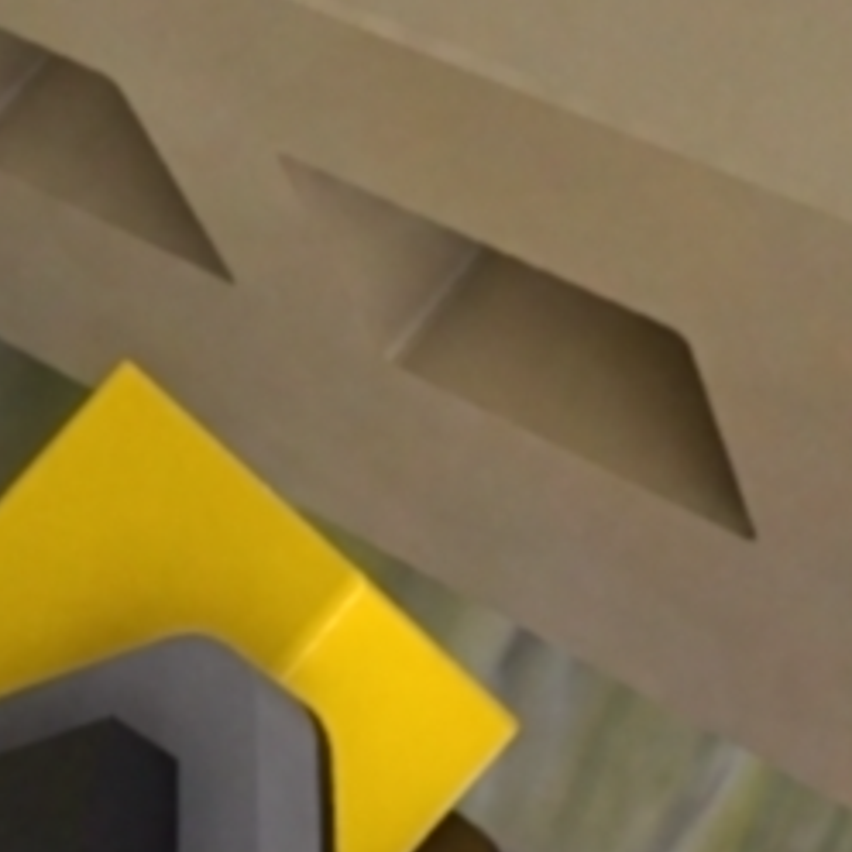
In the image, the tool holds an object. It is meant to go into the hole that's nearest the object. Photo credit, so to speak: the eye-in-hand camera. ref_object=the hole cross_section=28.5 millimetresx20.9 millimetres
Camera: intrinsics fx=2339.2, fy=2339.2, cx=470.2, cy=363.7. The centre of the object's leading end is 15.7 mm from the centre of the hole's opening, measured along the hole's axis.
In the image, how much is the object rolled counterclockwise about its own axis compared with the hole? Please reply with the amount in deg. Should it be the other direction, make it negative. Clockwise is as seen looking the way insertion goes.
9

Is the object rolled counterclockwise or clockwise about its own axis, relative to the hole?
counterclockwise

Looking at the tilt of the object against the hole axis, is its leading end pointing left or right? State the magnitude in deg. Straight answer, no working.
right, 4°

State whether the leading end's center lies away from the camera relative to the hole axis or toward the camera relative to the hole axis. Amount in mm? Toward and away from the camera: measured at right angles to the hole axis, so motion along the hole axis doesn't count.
toward, 0.7 mm

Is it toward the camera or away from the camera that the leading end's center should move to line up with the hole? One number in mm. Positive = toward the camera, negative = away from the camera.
-0.7

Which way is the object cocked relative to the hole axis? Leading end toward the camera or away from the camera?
toward

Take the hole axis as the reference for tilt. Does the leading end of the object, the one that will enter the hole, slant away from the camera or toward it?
toward

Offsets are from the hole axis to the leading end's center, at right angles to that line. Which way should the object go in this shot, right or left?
It should go right.

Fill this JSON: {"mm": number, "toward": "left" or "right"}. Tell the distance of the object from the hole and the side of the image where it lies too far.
{"mm": 2.0, "toward": "left"}
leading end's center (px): [319, 538]
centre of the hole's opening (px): [517, 348]
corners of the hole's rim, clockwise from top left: [271, 147], [686, 332], [761, 547], [384, 360]
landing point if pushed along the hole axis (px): [492, 322]
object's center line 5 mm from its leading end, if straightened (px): [261, 610]
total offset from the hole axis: 2.1 mm
